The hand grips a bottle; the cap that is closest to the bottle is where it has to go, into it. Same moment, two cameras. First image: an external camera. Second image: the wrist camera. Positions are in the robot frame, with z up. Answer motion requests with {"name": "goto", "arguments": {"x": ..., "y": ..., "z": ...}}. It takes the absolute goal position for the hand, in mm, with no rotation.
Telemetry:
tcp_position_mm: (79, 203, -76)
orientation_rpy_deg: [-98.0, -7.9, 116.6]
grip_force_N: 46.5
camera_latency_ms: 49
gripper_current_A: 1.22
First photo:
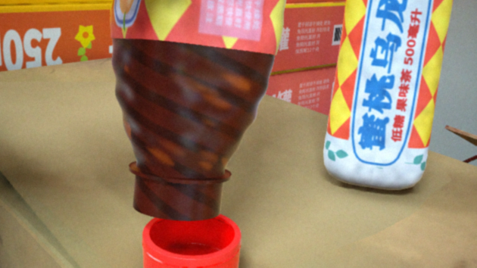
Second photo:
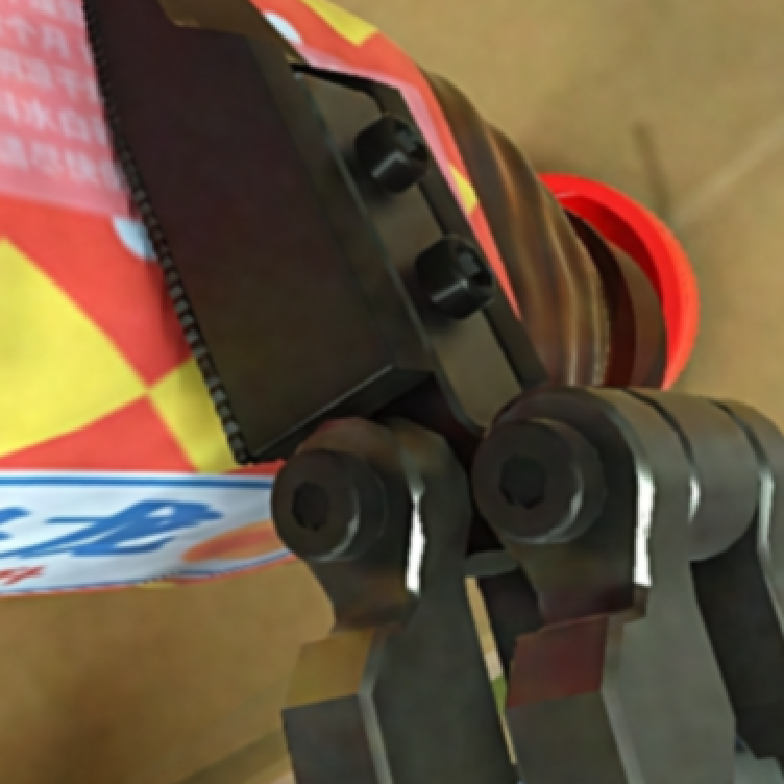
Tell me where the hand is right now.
(79, 203, -76)
